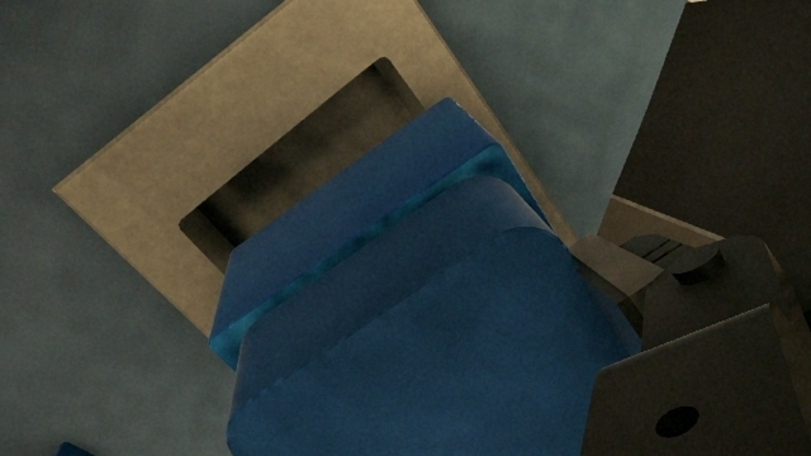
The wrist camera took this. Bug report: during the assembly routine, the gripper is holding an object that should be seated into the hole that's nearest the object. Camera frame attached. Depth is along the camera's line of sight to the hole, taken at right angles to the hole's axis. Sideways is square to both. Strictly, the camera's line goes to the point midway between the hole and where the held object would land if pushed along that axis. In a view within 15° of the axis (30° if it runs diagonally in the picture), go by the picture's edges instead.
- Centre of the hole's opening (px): (362, 237)
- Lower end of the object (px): (411, 272)
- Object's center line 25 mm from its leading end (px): (430, 326)
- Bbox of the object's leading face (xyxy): [225, 93, 575, 414]
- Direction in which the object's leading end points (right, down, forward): [-0.15, -0.40, 0.90]
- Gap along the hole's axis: 7.6 mm
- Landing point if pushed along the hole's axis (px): (405, 262)
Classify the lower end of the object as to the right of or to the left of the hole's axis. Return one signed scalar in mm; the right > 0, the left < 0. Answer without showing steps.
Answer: +5.9
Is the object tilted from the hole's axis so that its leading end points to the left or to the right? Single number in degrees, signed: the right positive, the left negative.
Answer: +7
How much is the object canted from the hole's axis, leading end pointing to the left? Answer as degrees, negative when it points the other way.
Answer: -7
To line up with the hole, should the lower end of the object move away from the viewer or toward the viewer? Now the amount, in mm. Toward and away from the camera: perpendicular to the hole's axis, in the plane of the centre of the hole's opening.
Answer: 12.1 mm toward
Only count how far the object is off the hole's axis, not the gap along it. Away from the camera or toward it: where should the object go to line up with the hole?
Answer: Toward it
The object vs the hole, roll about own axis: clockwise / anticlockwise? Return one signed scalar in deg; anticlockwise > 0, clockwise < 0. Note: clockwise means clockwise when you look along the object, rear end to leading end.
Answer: -2
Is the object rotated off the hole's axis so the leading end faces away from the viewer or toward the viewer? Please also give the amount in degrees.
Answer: 5° toward
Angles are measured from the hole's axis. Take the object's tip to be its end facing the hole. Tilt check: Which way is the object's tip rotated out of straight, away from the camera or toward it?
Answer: The tip is rotated 5° toward the camera.
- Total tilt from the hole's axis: 9°
